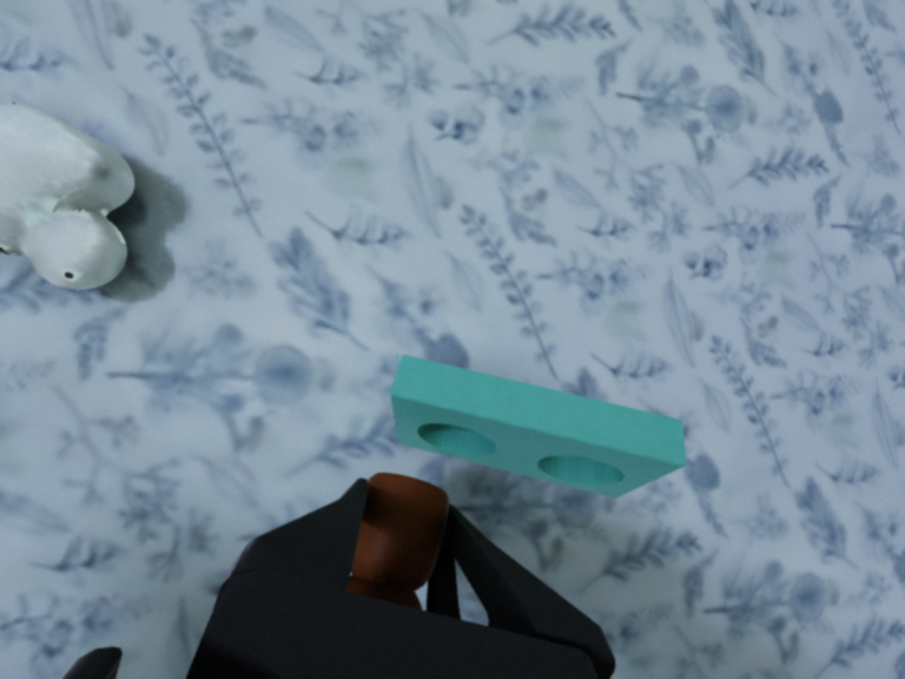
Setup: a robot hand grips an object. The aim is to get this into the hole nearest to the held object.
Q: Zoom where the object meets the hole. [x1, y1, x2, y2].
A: [280, 320, 610, 650]
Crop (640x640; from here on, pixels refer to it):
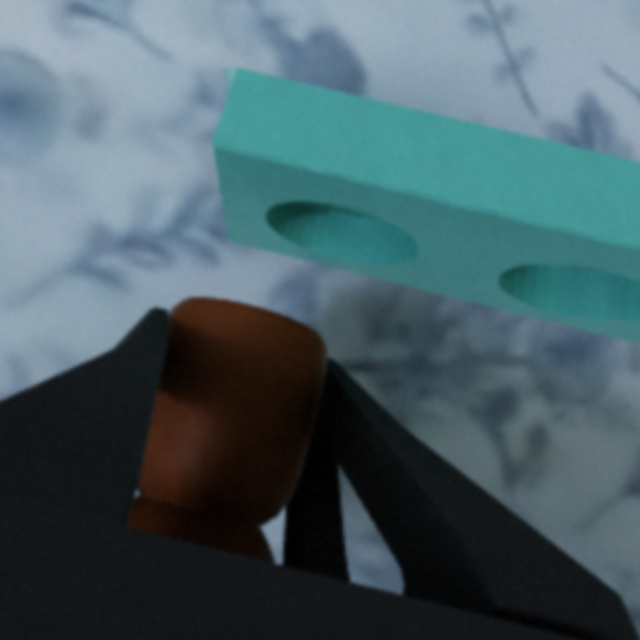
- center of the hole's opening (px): (341, 235)
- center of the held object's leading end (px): (252, 321)
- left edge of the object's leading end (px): (176, 301)
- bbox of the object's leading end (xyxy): [177, 294, 328, 346]
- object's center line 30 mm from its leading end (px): (203, 498)
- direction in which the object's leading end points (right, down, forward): [0.22, -0.82, 0.53]
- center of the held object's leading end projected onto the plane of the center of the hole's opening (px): (280, 218)
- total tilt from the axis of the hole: 0 deg
